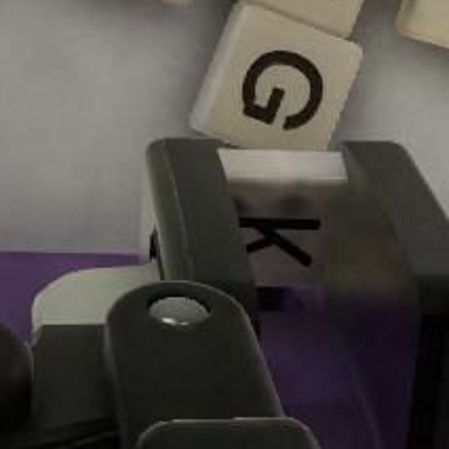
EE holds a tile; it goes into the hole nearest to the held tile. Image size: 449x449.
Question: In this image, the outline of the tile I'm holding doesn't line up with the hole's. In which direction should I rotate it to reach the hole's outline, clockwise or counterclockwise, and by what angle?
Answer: Counterclockwise, 10°.
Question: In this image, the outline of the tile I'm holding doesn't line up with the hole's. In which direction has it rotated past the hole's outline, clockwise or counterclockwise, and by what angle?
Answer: Clockwise, 10°.
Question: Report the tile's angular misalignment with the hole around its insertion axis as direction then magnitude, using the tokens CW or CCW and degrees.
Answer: CW 10
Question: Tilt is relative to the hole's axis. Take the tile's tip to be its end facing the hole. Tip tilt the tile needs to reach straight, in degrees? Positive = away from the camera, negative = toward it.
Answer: -26°
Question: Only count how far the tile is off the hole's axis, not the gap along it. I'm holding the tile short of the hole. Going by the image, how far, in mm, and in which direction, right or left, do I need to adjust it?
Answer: 4.6 mm, left
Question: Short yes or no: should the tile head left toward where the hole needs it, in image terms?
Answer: Yes
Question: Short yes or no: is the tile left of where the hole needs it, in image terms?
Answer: No
